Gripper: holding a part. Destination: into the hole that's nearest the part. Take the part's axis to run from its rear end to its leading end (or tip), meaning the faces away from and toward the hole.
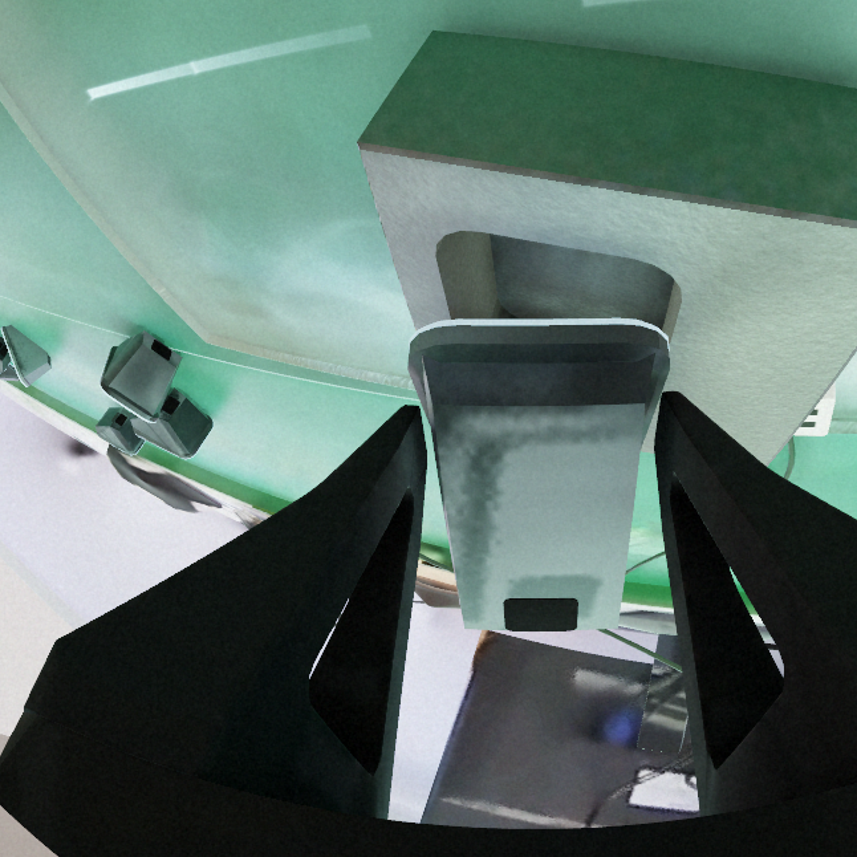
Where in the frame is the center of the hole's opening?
x=555, y=351

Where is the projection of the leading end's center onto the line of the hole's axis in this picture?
x=542, y=399

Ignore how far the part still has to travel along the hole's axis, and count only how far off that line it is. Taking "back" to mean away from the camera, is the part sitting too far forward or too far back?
too far back

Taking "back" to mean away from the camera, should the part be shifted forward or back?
forward

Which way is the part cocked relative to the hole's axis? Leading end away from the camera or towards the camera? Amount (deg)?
Away, 2°

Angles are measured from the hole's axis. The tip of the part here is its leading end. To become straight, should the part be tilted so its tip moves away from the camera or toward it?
It should be tilted so its tip moves toward the camera.

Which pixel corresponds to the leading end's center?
x=539, y=405

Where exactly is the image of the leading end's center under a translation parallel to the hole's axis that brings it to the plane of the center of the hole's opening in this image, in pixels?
x=552, y=358

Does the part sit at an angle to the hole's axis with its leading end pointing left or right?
Left

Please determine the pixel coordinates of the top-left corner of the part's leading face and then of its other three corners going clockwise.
x=399, y=313, x=677, y=311, x=628, y=459, x=452, y=460

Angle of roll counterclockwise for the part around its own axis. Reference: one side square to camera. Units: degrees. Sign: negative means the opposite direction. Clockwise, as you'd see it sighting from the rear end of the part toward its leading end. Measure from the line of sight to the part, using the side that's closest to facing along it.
0

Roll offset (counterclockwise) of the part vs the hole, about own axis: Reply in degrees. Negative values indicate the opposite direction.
-1

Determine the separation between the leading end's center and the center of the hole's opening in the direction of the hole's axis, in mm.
11 mm

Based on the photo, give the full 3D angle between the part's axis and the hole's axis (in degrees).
14°
